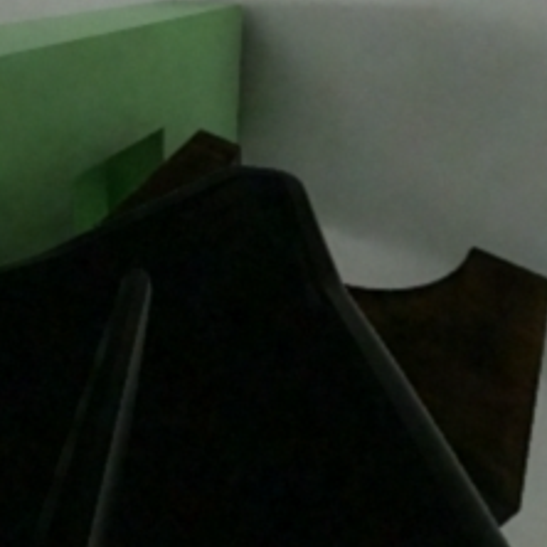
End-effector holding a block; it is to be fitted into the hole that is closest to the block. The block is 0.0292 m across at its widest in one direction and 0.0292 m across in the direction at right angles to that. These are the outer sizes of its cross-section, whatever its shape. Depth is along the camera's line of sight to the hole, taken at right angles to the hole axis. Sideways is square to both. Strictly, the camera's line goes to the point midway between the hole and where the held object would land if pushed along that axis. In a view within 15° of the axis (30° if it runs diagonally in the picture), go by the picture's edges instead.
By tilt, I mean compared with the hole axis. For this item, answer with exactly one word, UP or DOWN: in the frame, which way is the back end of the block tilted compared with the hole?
DOWN
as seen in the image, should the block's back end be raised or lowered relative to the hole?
it should be raised.
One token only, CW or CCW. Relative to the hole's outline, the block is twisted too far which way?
CCW
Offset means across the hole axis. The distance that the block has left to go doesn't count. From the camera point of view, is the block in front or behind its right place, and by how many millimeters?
In front, 3.7 mm
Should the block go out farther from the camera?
Yes
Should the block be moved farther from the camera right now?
Yes
